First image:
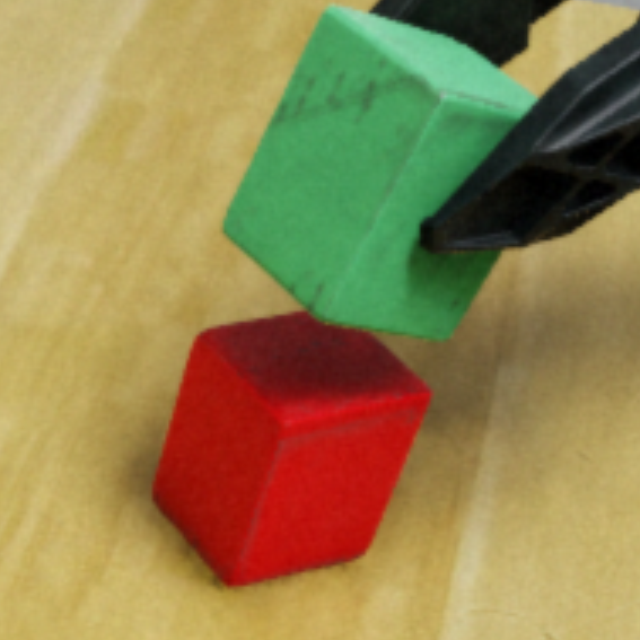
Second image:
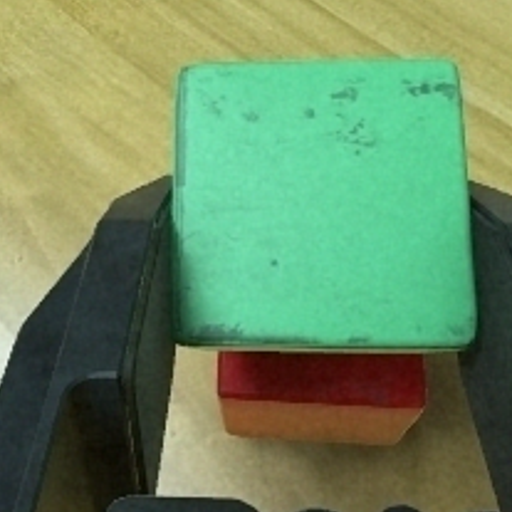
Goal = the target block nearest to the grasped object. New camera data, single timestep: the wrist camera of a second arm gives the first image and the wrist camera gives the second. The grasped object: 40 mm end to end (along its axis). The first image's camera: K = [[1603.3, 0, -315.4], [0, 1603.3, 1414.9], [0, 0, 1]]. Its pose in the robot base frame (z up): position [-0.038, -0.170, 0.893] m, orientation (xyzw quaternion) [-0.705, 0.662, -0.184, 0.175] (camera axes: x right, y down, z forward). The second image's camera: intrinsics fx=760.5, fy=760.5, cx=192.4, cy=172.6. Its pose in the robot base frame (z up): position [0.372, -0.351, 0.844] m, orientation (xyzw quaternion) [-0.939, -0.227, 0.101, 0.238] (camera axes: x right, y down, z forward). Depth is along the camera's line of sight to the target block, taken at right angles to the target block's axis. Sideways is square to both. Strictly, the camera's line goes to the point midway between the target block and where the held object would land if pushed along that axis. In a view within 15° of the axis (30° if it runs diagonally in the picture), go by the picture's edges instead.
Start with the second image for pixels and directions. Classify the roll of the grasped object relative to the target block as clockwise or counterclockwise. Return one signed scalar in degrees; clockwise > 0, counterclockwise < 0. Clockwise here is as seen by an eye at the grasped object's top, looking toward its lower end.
-2

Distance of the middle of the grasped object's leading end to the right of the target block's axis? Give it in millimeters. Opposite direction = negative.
-5

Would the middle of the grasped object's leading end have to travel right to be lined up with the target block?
yes

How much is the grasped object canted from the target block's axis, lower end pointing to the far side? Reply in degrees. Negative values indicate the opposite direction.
+15

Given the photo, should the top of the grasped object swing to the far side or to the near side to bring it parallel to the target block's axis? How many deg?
far side, 15 degrees

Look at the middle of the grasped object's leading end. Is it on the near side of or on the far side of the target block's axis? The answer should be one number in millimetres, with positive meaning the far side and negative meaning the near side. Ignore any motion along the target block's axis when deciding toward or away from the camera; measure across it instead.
+5

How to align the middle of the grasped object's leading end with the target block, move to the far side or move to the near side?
near side

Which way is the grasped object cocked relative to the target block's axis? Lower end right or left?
left
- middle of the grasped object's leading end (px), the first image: [331, 288]
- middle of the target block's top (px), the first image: [314, 358]
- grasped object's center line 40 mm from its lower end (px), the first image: [452, 64]
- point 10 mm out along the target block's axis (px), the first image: [331, 310]
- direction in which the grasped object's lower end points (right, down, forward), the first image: [-0.28, 0.56, 0.78]
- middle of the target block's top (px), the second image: [319, 301]
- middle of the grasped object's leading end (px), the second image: [304, 241]
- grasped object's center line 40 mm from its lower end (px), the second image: [318, 195]
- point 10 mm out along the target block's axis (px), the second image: [323, 282]
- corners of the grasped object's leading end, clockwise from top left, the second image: [198, 139], [409, 136], [421, 353], [195, 350]
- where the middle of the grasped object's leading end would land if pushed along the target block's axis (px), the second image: [300, 275]
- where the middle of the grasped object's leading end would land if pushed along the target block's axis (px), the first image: [303, 371]

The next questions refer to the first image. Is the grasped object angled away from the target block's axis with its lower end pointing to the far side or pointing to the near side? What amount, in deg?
near side, 11 degrees
